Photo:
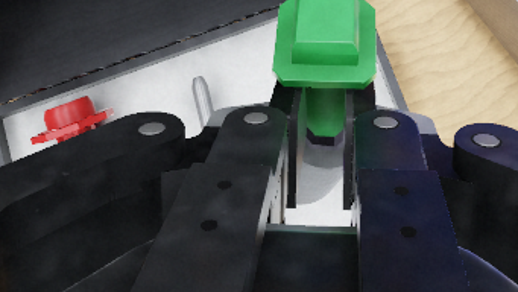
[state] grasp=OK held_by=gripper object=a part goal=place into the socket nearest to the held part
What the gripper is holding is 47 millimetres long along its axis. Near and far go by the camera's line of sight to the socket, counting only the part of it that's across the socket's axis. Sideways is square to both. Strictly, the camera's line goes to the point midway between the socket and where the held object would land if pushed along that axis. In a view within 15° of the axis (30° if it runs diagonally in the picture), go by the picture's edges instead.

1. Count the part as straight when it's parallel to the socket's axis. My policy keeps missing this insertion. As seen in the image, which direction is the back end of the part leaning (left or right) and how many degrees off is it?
Left, 13 degrees
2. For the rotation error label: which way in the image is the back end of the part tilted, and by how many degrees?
Left, 13°
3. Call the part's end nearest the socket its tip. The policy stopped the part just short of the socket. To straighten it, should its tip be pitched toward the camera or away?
Its tip should be pitched away from the camera.
